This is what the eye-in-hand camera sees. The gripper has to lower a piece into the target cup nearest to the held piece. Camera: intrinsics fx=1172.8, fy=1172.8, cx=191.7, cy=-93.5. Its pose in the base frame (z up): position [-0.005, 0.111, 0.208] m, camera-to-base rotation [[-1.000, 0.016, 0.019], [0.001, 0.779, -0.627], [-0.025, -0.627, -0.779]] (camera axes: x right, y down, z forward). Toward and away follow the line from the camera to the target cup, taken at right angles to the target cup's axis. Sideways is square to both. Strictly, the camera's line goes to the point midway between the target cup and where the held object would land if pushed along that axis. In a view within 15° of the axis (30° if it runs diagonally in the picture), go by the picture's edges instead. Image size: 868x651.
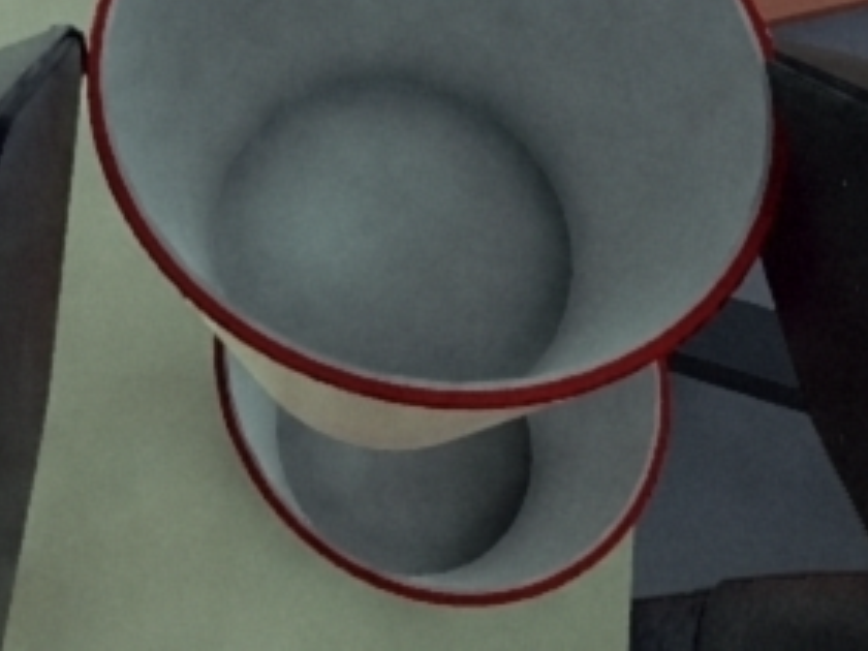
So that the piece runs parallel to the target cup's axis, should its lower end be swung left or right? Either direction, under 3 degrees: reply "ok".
ok
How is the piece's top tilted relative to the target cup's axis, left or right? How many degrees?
left, 1 degree
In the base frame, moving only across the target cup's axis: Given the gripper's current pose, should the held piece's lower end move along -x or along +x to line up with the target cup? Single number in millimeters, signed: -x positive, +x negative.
+7.9
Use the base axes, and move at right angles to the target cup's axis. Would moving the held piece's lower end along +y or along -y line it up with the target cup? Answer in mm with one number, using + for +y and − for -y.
+2.7
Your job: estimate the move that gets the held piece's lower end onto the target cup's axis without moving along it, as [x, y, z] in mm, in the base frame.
[-7.9, 2.7, 0.0]
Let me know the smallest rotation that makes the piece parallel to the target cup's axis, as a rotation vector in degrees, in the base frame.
[1, -2, 0]
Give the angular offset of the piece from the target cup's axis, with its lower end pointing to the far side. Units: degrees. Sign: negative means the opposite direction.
+1
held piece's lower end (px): [380, 283]
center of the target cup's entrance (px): [437, 348]
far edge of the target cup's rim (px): [494, 170]
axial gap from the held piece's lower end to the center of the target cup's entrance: 13.9 mm
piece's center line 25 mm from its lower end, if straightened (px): [407, 184]
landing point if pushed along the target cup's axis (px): [369, 326]
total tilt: 2 degrees
